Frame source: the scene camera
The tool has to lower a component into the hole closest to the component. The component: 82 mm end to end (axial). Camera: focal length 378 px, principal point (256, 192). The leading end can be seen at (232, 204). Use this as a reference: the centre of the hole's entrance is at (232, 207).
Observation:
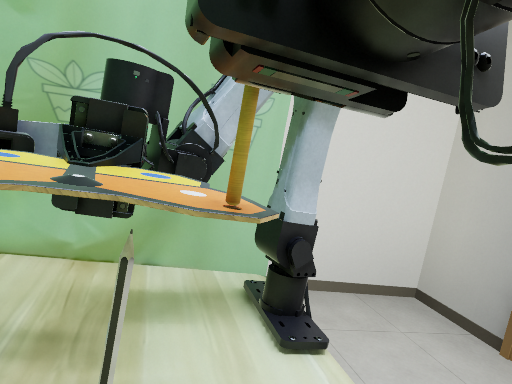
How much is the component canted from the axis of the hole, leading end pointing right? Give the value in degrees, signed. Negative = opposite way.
+1
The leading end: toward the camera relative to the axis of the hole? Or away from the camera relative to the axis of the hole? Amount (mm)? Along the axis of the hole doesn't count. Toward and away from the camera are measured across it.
Hard to tell from this view: somewhere between 9 mm toward and 4 mm away. I'd look again from closer, or from another side.
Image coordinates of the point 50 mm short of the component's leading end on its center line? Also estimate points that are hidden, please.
(248, 110)
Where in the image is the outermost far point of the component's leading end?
(232, 203)
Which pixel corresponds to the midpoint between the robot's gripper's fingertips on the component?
(252, 67)
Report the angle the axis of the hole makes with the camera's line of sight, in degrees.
80 degrees
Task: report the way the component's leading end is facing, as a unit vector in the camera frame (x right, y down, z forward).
[-0.17, 0.98, 0.12]
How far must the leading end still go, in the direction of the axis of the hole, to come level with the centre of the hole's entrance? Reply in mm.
1 mm
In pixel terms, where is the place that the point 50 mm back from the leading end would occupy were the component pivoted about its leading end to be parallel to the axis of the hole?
(249, 110)
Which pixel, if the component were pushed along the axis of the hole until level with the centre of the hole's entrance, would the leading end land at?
(231, 206)
